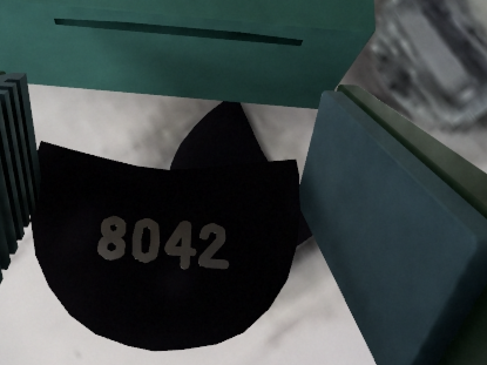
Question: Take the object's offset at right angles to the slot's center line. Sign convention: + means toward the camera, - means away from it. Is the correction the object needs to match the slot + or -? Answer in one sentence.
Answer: The correction is +.
